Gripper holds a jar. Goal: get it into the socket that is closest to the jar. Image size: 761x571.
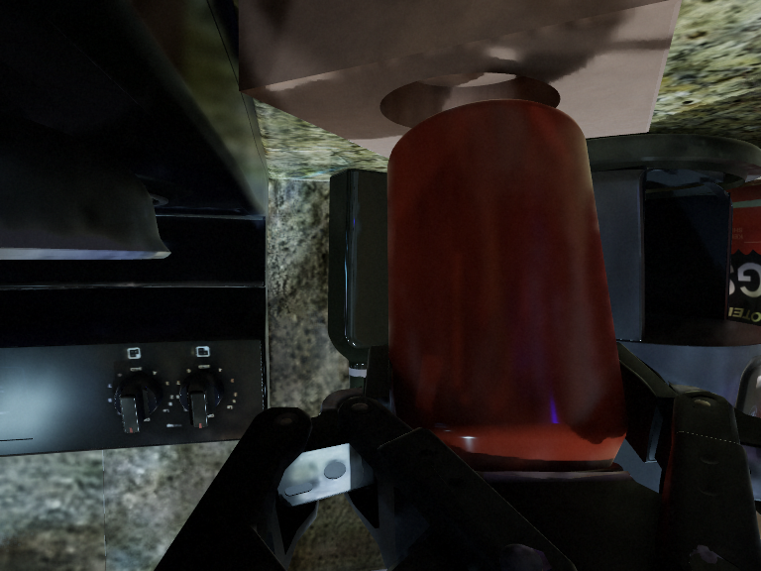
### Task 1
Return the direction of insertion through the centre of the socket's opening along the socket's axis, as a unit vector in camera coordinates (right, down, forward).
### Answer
[0.02, -1.00, -0.07]
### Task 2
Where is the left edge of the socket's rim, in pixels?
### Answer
(381, 112)
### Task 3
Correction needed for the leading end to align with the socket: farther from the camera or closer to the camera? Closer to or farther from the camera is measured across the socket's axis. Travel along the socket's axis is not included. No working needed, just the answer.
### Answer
Farther
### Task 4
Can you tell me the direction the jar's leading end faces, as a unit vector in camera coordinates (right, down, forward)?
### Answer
[0.00, -0.96, 0.28]
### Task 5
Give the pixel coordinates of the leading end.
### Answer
(481, 156)
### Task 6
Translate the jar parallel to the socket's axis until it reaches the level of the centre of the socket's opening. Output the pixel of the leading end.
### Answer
(483, 87)
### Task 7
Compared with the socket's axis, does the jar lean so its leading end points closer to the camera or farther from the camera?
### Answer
Farther
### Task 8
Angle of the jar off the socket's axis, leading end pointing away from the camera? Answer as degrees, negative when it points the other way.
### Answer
19.2
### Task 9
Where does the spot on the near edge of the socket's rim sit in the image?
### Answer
(465, 73)
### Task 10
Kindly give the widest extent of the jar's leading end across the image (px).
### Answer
189 px
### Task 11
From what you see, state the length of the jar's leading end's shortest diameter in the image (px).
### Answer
100 px
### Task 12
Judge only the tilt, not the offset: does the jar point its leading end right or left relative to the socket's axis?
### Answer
Left
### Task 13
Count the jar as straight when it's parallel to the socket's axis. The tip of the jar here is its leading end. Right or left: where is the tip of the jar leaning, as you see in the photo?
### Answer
left
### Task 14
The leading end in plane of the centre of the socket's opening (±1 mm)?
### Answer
No
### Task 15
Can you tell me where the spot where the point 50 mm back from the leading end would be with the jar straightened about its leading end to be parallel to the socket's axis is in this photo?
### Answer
(477, 288)
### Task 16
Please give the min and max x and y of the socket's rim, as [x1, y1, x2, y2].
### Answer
[380, 73, 560, 132]
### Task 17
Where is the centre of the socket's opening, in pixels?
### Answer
(466, 108)
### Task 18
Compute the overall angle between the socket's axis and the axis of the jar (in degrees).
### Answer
19.8°
